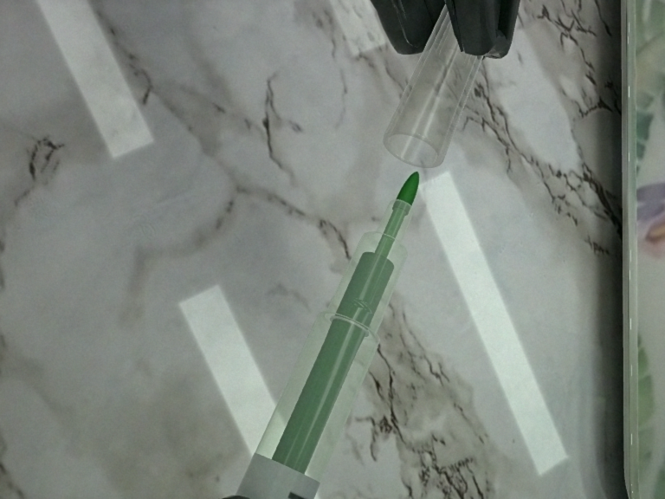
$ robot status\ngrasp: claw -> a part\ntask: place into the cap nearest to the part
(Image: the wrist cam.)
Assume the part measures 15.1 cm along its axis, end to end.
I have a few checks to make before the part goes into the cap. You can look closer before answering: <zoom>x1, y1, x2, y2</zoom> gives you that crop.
<zoom>290, 50, 560, 320</zoom>
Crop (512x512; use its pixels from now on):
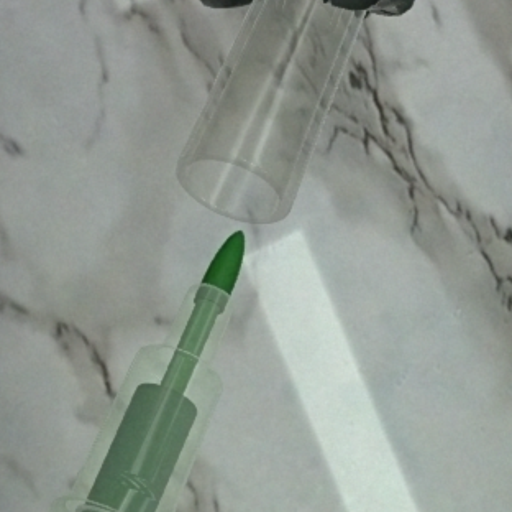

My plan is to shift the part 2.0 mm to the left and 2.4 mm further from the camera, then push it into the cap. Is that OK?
Yes. It's already straight, so go ahead.
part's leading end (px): (241, 230)
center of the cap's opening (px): (232, 190)

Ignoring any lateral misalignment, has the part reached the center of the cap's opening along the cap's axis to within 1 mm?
no
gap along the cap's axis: 4.4 mm
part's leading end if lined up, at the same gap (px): (213, 233)
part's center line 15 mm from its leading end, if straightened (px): (174, 390)
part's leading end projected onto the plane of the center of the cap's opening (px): (259, 186)
